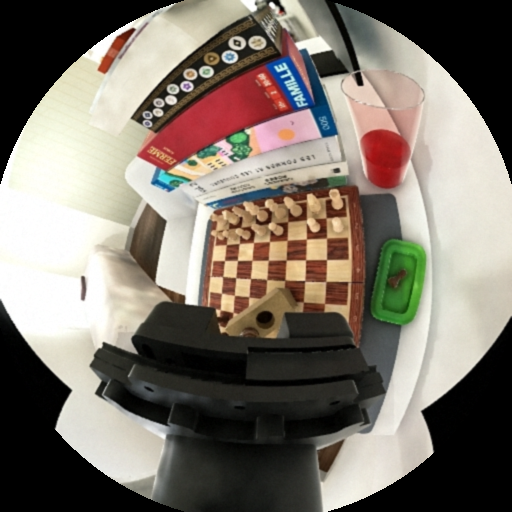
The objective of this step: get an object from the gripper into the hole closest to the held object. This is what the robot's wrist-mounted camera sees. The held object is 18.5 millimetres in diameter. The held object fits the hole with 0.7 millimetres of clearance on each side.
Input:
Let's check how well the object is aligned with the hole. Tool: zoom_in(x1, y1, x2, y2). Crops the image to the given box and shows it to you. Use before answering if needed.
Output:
zoom_in(210, 280, 310, 380)
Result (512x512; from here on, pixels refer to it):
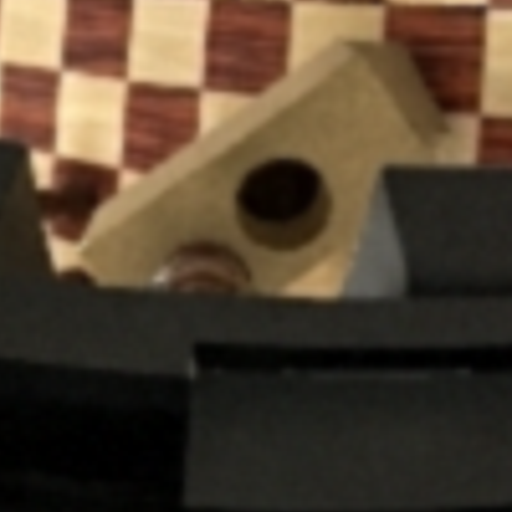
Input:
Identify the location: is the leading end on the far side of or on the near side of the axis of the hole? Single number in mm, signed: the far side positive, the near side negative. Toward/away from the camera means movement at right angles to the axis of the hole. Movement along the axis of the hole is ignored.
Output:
10.8
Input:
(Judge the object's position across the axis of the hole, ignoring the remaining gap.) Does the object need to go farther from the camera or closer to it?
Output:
Closer to the camera, by 10.8 mm.
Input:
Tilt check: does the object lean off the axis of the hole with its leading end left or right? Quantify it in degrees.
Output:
Unclear from this view: somewhere between 27 deg left and 24 deg right. I'd look again from closer, or from another side.
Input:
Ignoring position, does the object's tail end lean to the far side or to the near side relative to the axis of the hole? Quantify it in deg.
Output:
Can't tell exactly from this view: probably between 41 deg to the near side and 10 deg to the far side. I'd look again from closer, or from another side.
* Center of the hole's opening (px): [283, 205]
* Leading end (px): [204, 283]
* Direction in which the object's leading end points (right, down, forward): [-0.01, 0.11, 0.99]
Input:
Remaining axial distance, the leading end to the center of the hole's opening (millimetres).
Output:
Can't tell exactly at this size: roughly 0 to 16 mm. A closer look would help.
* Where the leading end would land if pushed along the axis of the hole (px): [204, 264]
